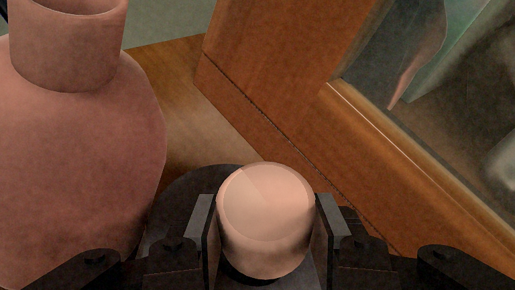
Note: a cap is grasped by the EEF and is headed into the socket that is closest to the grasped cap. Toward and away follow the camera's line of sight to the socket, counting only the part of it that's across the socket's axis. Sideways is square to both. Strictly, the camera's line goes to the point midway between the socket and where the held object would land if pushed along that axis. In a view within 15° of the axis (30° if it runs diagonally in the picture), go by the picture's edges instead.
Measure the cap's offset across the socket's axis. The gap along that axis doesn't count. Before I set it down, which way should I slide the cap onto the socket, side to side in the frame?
Left
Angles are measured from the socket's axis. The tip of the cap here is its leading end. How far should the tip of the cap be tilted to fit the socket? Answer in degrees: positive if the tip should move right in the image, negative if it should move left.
-13°
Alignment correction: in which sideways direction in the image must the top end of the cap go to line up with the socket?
Right
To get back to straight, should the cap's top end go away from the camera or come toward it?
Away
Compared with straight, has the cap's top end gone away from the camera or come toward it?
Toward
